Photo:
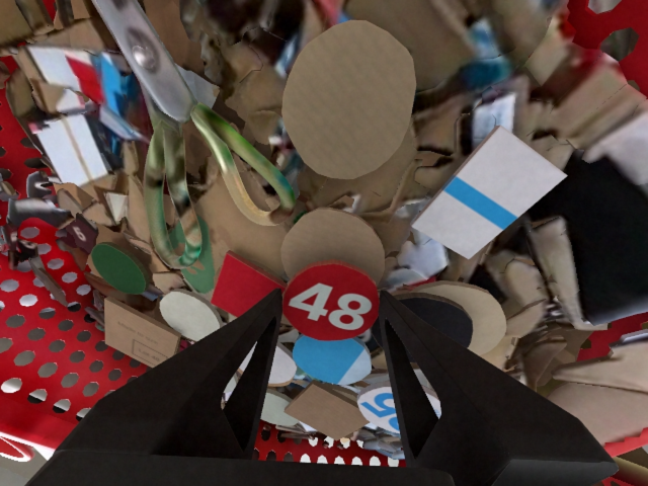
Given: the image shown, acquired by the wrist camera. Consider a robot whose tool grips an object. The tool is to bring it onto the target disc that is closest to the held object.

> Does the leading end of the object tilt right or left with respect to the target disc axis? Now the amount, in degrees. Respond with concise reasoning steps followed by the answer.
Leading end at (330, 302)
10 mm back along its center line: (330, 315)
If it were straight, that would be at (327, 314)
The difference has a component of 2.9 px right
At about 1.88 px/mm, that's 2.9 / 1.88 = 1.5 mm
Its back end leans asin(1.5 / 10) = 9° that way, so its leading end points left
So: left, 9°
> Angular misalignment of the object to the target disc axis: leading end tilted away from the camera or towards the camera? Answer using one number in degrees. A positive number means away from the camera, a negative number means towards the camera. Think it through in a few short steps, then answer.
Leading end at (330, 302)
10 mm back along its center line: (330, 315)
If it were straight, that would be at (327, 314)
The difference has a component of 0.6 px towards the camera
At about 1.36 px/mm, that's 0.6 / 1.36 = 0.4 mm
Its back end leans asin(0.4 / 10) = 2° that way, so its leading end points away from the camera
So: 2
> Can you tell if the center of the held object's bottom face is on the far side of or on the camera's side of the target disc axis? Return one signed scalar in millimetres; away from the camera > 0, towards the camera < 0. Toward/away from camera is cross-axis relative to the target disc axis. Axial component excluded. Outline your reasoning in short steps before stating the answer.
Leading end at (330, 302), target disc at (331, 261)
Gap along the axis ≈ 7.9 mm
Pushed straight on, it lands at (332, 293)
Its miss has a component of 29.9 px away from the camera
Scale that way ≈ 1.38 px/mm
Offset = 29.9 / 1.38 = 21.7 mm
So: 21.7
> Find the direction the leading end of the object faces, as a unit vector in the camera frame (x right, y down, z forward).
[0.03, -0.44, 0.90]
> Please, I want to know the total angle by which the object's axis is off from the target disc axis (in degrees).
9°
